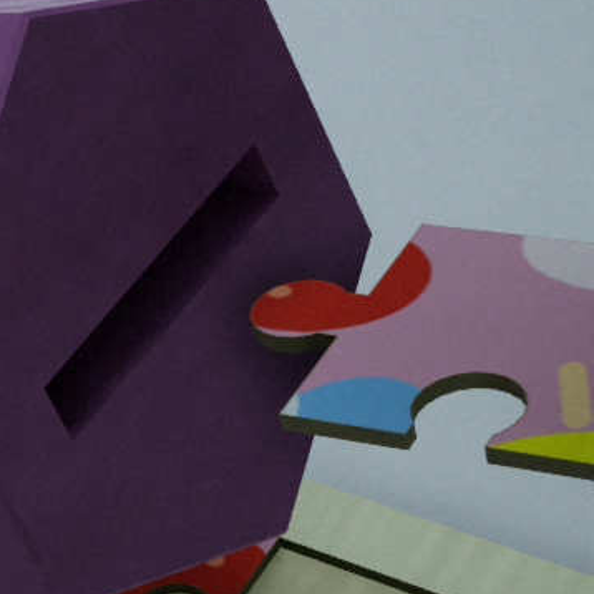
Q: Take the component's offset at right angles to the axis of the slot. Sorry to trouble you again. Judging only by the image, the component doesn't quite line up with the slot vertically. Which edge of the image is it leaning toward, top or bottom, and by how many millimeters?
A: Bottom, 1.2 mm
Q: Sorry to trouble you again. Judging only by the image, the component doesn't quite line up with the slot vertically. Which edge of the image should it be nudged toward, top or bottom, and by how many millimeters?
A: Top, 1.2 mm
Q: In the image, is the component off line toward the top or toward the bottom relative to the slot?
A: Toward the bottom
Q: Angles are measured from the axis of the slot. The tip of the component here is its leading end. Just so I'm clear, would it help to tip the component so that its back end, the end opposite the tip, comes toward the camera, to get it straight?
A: Yes
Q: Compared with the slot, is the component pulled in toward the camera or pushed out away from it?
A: Pushed out
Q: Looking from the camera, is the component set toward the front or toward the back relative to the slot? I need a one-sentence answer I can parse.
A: It is set toward the back.
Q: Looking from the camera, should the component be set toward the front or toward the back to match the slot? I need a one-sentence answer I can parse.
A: It should be set toward the front.
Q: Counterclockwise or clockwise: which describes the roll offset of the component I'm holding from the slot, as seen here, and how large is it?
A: Clockwise, 7°.
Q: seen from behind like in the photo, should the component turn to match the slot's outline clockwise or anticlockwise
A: anticlockwise
